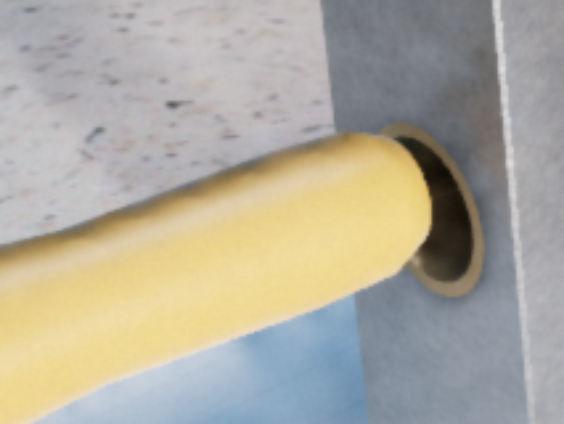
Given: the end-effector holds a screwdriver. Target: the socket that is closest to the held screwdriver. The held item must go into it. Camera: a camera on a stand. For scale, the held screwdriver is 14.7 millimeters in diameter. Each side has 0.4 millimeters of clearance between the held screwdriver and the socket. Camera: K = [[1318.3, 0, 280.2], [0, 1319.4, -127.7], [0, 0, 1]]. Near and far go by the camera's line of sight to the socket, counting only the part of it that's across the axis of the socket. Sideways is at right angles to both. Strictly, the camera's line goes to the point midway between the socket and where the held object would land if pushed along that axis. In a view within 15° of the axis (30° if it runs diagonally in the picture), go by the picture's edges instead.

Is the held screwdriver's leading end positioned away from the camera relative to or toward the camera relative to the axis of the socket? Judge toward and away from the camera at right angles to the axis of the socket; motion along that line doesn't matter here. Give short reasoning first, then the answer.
Leading end at (401, 189), socket at (423, 209)
Gap along the axis ≈ 5.3 mm
Pushed straight in, it lands at (443, 172)
Its miss has a component of 32.8 px toward the camera
Scale that way ≈ 5.25 px/mm
Offset = 32.8 / 5.25 = 6.2 mm
Final answer: toward
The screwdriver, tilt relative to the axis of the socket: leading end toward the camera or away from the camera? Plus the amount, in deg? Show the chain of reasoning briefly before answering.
Leading end at (401, 189)
30 mm back along its center line: (132, 288)
If it were straight, that would be at (130, 301)
The difference has a component of 6.0 px toward the camera
At about 3.92 px/mm, that's 6.0 / 3.92 = 1.5 mm
Its rear end leans asin(1.5 / 30) = 3° that way, so its leading end points away from the camera
Final answer: away, 3 deg
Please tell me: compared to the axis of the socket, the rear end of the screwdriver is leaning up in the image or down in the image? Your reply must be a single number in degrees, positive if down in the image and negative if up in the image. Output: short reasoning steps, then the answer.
Leading end at (401, 189)
30 mm back along its center line: (132, 288)
If it were straight, that would be at (130, 301)
The difference has a component of 11.4 px up in the image
At about 11.9 px/mm, that's 11.4 / 11.9 = 1.0 mm
Its rear end leans asin(1.0 / 30) = 2° that way, so its leading end points down in the image
Final answer: -2
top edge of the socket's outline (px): (393, 138)
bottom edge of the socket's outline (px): (454, 281)
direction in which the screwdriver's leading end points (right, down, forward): [0.83, -0.15, 0.54]
